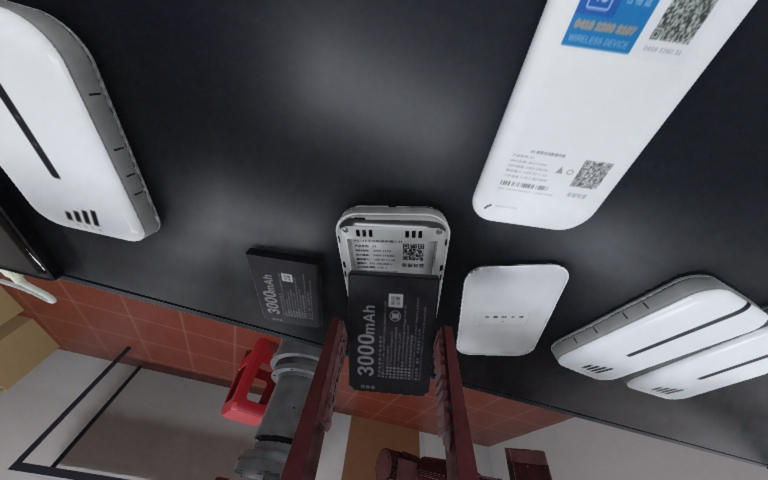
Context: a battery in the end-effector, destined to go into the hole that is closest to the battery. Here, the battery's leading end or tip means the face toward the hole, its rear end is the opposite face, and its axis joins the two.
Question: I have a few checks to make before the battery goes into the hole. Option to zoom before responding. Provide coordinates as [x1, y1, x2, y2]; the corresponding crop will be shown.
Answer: [240, 160, 500, 420]
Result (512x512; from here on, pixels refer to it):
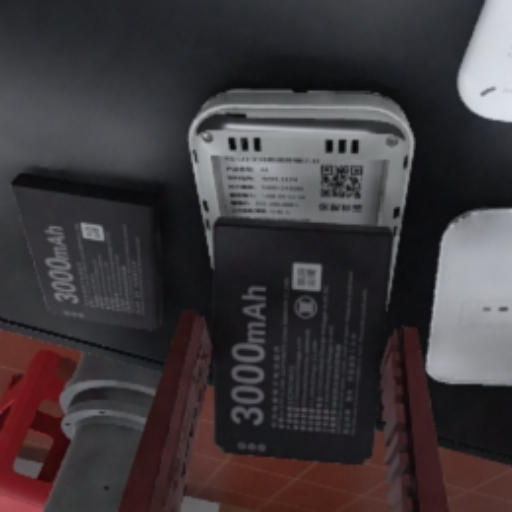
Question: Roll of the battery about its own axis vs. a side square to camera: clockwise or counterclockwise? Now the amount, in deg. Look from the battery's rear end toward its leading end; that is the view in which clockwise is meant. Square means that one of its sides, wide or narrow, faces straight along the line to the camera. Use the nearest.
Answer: 1° counterclockwise
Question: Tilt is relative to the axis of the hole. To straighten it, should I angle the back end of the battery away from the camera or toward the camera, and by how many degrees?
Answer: Away from the camera, 23 degrees
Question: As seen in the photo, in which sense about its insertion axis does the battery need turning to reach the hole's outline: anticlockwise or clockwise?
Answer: anticlockwise
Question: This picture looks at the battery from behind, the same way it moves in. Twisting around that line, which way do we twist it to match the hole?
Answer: Counterclockwise.
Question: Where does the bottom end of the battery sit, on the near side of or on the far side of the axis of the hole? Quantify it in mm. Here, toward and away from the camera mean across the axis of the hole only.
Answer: 11.1 mm to the far side
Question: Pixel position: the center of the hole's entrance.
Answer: (300, 251)
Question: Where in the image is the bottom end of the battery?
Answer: (297, 338)
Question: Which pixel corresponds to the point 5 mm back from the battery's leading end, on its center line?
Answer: (296, 349)
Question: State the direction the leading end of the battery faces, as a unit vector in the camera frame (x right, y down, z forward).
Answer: [0.07, -0.24, 0.97]
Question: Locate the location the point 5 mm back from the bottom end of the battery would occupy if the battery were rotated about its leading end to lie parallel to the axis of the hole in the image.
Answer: (296, 354)
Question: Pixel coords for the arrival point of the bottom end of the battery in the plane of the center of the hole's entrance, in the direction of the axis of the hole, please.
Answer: (301, 274)
